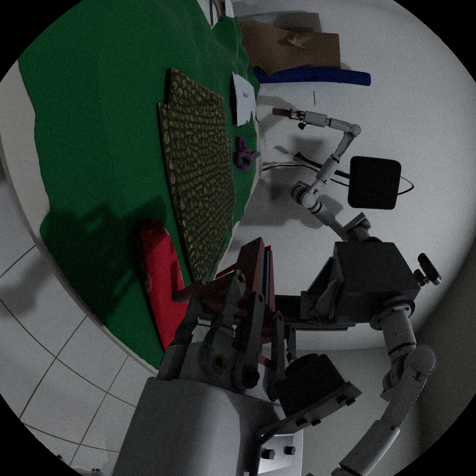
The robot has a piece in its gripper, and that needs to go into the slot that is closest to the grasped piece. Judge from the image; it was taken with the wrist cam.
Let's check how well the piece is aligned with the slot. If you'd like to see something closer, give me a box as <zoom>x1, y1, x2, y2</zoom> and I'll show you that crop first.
<zoom>180, 230, 280, 330</zoom>
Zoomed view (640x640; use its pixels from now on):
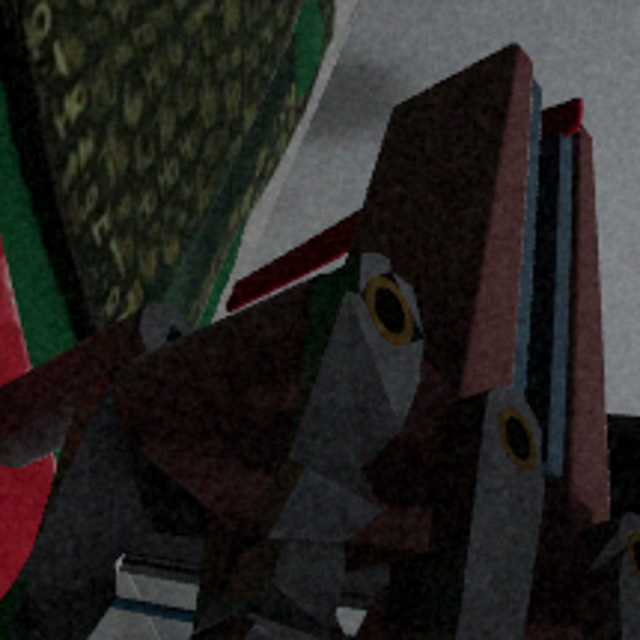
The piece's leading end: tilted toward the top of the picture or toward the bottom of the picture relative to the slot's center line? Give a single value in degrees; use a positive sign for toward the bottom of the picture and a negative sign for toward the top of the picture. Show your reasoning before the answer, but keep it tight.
Leading end at (229, 299)
50 mm back along its center line: (504, 144)
If it were straight, that would be at (504, 146)
The difference has a component of 1.4 px toward the top of the picture
At about 7.32 px/mm, that's 1.4 / 7.32 = 0.2 mm
Its tail end leans asin(0.2 / 50) = 0° that way
So: 0
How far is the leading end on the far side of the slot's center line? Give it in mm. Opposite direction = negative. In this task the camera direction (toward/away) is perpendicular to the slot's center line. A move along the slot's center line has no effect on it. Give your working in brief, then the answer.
Leading end at (229, 299), slot at (172, 342)
Gap along the axis ≈ 16.1 mm
Pushed straight in, it lands at (154, 340)
Its miss has a component of 14.2 px nearer to the camera
Scale that way ≈ 3.6 px/mm
Offset = 14.2 / 3.6 = 3.9 mm
So: -3.9
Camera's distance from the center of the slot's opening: 20.4 cm
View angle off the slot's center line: 55°
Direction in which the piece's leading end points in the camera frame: [-0.79, 0.50, 0.34]
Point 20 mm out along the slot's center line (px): (265, 292)
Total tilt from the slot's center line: 0°
